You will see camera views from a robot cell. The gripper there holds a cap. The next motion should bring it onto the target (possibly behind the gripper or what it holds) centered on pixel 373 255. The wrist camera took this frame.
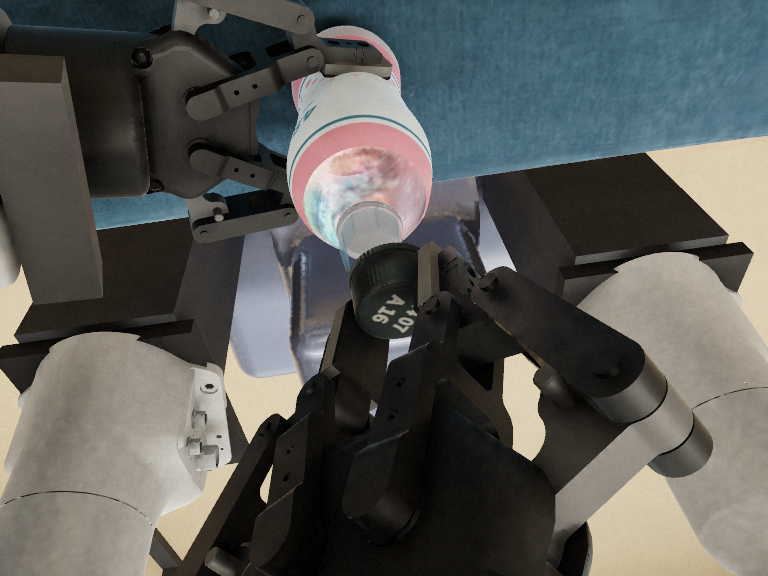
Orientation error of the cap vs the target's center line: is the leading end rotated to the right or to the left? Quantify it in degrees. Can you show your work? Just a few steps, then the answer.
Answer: Leading end at (391, 274)
10 mm back along its center line: (395, 294)
If it were straight, that would be at (394, 292)
The difference has a component of 0.8 px to the right
At about 2.88 px/mm, that's 0.8 / 2.88 = 0.3 mm
Its tail end leans asin(0.3 / 10) = 2° that way, so its leading end points to the left
So: left, 2 deg
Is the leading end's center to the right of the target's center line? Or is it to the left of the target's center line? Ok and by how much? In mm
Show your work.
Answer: Leading end at (391, 274), target at (373, 255)
Gap along the axis ≈ 13.8 mm
Pushed straight on, it lands at (387, 251)
Its miss has a component of 13.8 px to the right
Scale that way ≈ 2.63 px/mm
Offset = 13.8 / 2.63 = 5.2 mm
So: right, 5.2 mm
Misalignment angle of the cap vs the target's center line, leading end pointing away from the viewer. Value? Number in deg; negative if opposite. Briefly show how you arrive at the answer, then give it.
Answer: Leading end at (391, 274)
10 mm back along its center line: (395, 294)
If it were straight, that would be at (394, 292)
The difference has a component of 2.4 px away from the viewer
At about 2.16 px/mm, that's 2.4 / 2.16 = 1.1 mm
Its tail end leans asin(1.1 / 10) = 6° that way, so its leading end points toward the viewer
So: -6
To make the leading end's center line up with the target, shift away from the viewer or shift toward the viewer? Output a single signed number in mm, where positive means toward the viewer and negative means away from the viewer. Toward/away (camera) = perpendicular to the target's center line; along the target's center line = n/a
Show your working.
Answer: Leading end at (391, 274), target at (373, 255)
Gap along the axis ≈ 13.8 mm
Pushed straight on, it lands at (387, 251)
Its miss has a component of 0.9 px toward the viewer
Scale that way ≈ 2.11 px/mm
Offset = 0.9 / 2.11 = 0.4 mm
So: -0.4
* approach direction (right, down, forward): [-0.11, -0.64, 0.76]
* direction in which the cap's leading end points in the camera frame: [-0.15, -0.72, 0.68]
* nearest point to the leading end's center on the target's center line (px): (377, 277)
